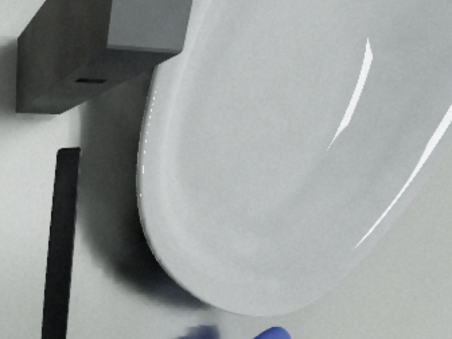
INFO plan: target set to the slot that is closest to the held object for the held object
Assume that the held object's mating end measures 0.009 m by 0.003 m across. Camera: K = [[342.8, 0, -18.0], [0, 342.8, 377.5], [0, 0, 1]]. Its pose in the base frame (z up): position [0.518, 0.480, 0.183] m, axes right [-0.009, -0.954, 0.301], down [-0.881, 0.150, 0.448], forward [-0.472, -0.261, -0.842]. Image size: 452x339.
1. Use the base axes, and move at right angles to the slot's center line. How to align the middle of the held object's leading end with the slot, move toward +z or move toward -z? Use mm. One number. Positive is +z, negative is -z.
1

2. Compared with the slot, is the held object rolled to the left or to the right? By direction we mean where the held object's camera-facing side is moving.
left

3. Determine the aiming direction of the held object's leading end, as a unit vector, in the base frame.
[1.00, -0.03, -0.06]

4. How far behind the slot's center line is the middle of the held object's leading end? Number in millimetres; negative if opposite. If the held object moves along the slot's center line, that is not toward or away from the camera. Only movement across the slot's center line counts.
-2

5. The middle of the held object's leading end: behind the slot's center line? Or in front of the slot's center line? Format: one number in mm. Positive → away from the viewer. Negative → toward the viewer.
-2

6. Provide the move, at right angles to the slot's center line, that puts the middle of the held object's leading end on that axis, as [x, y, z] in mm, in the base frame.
[0.0, -5.1, 1.0]

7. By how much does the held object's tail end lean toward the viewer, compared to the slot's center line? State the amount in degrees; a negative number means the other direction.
4

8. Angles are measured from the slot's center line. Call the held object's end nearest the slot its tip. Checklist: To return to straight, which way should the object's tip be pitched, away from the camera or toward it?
The tip should be pitched 4° toward the camera.

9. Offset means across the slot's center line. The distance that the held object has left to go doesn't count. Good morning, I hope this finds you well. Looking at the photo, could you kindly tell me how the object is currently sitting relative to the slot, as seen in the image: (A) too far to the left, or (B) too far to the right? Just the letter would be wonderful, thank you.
A

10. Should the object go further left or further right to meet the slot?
right

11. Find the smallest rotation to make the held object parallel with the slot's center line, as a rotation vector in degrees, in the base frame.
[0, -3, 2]

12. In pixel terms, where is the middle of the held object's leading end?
(69, 147)

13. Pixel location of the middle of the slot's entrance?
(91, 80)

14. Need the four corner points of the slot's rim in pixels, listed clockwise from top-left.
(73, 82), (79, 78), (108, 79), (101, 83)

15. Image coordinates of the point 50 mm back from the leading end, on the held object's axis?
(57, 290)

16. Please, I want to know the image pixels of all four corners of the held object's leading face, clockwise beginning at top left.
(57, 147), (81, 146), (82, 147), (58, 149)

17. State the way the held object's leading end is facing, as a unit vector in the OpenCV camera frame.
[0.00, -0.91, -0.41]

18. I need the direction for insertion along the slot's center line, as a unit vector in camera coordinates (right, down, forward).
[-0.01, -0.88, -0.47]

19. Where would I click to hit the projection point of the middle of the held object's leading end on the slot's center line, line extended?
(83, 147)

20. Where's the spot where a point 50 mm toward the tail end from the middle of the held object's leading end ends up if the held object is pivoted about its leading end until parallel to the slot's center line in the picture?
(56, 288)

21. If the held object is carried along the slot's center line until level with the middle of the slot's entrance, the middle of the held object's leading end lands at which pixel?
(75, 80)
